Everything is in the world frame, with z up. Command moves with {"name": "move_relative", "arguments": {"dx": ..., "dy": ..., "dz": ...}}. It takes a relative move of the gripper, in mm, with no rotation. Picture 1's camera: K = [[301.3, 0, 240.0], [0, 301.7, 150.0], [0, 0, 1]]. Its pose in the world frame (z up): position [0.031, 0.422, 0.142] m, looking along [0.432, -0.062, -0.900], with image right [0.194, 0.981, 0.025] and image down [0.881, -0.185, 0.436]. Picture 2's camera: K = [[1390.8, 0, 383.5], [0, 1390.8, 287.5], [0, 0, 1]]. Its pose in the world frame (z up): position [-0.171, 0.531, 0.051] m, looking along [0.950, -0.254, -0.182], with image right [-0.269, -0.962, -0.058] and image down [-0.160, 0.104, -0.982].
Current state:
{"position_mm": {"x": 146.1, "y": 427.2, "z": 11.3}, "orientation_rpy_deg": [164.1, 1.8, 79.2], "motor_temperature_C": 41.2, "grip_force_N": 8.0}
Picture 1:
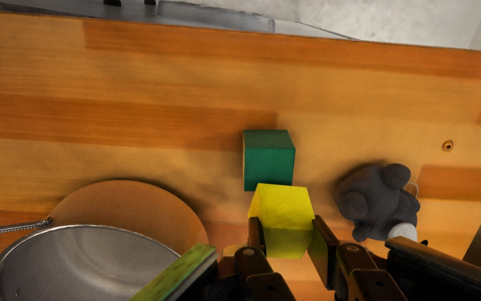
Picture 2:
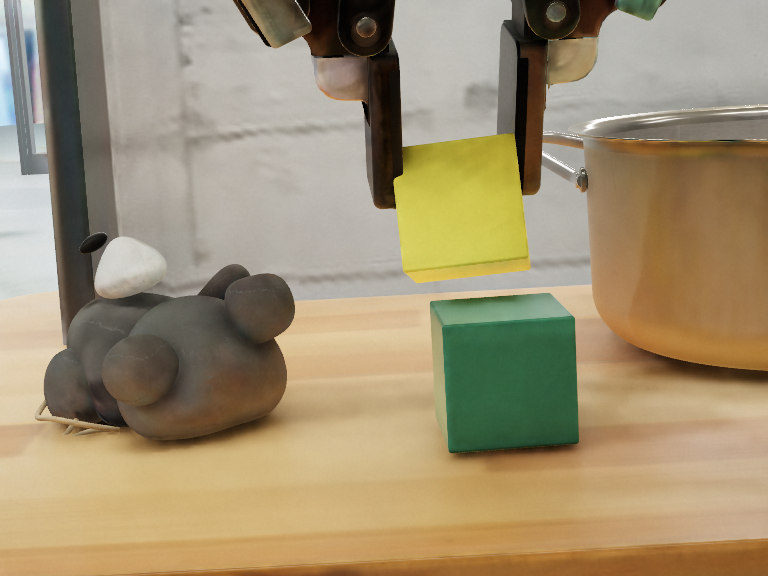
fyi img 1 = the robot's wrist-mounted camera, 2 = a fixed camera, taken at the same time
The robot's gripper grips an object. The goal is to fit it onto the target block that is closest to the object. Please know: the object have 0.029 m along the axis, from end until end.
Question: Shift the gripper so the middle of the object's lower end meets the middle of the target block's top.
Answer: {"name": "move_relative", "arguments": {"dx": -17.6, "dy": -0.8, "dz": -5.8}}
